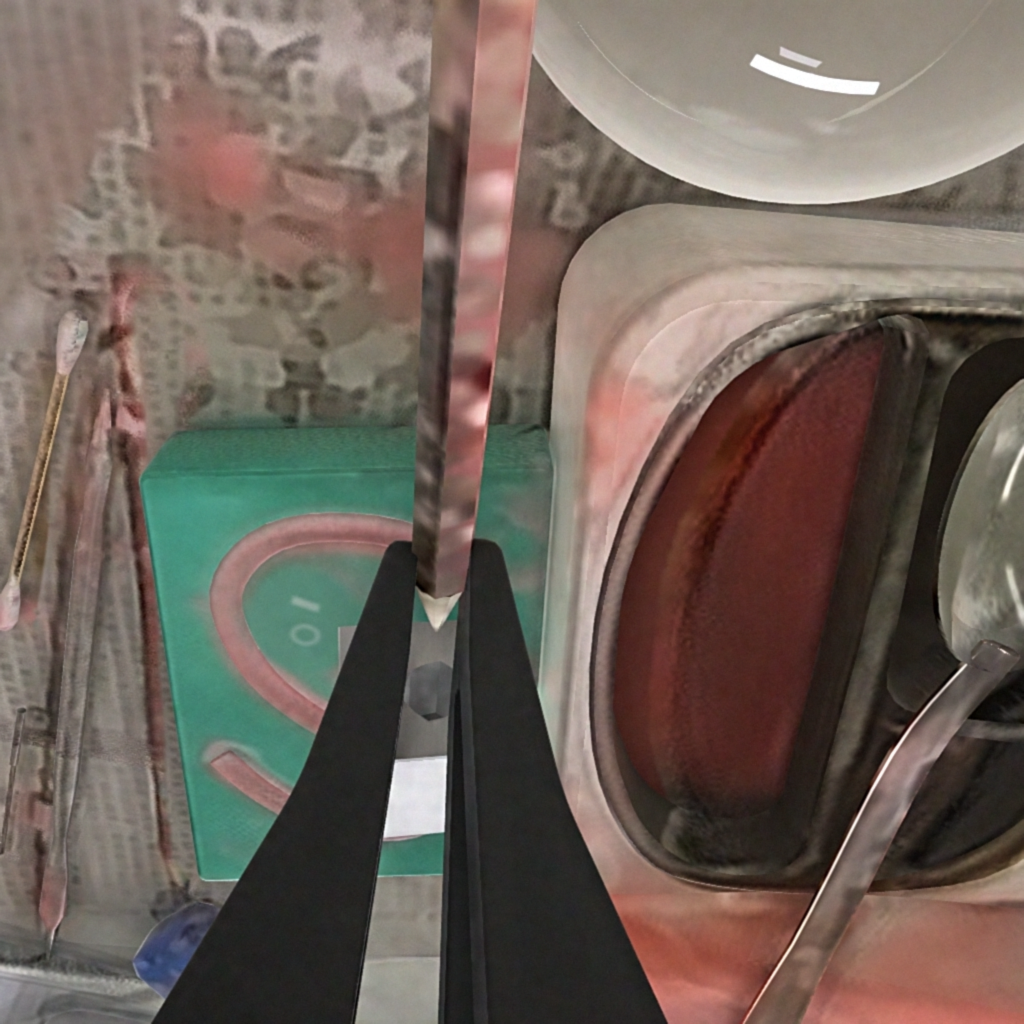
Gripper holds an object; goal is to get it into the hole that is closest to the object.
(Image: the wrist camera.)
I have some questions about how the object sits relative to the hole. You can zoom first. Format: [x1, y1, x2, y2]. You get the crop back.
[300, 500, 570, 770]
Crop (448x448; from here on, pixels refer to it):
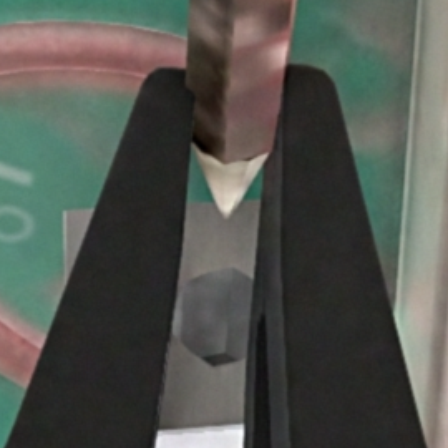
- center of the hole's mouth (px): (223, 315)
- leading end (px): (226, 214)
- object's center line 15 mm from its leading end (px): (236, 95)
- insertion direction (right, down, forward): [-0.11, 0.55, 0.83]
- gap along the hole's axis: 14.2 mm
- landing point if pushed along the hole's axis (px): (220, 288)

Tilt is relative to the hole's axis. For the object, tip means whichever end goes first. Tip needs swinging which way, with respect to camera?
Away from the camera.

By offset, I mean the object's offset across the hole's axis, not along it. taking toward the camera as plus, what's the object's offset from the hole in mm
-2.5 mm
